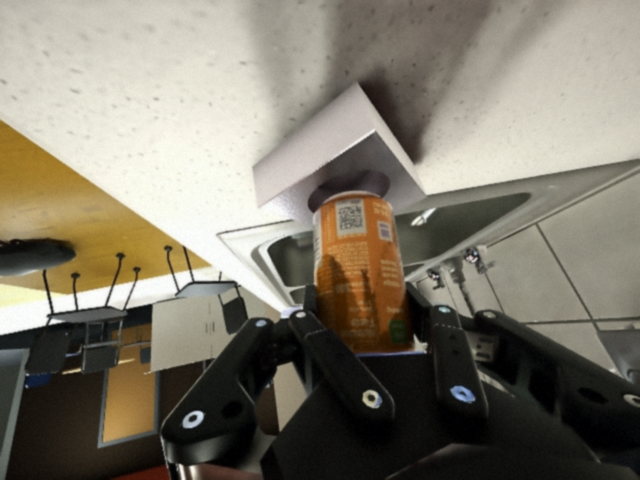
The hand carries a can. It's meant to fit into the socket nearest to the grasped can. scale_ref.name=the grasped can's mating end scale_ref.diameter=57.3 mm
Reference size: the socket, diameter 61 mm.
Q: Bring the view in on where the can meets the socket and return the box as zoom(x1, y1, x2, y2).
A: zoom(210, 150, 490, 430)
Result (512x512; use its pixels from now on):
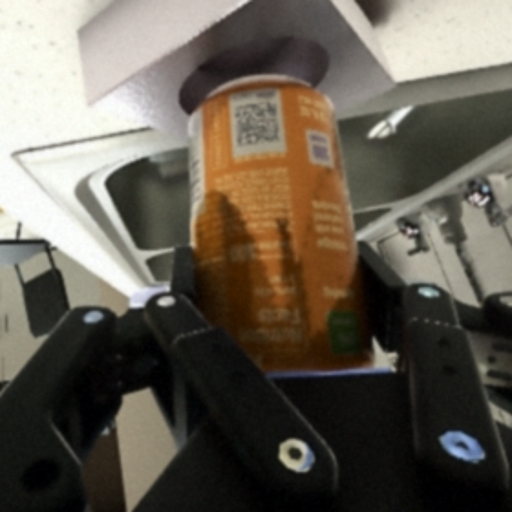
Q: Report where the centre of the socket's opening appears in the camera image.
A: (253, 86)
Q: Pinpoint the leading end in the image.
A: (258, 105)
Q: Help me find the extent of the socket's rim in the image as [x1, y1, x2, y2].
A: [178, 36, 328, 123]
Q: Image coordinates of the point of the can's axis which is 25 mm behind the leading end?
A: (264, 163)
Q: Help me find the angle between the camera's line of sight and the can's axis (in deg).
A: 61
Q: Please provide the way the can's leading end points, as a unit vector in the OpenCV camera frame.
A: [-0.03, -0.93, 0.37]
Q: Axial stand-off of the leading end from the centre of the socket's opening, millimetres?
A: 6.8 mm
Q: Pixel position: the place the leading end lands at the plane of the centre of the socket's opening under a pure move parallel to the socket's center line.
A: (254, 91)
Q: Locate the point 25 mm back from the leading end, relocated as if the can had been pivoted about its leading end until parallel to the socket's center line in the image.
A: (275, 162)
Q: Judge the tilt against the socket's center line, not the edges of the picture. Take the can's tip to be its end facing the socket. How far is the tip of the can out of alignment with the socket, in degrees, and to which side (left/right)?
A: 9 degrees, right
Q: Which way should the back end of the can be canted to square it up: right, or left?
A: It should be canted right.
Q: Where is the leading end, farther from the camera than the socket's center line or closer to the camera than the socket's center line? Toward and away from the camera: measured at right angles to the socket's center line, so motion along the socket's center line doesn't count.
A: Farther
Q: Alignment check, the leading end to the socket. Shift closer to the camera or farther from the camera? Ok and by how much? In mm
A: 4.5 mm closer
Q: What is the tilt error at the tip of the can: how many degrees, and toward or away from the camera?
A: 4° away from the camera
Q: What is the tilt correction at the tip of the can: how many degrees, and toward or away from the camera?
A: 4° toward the camera
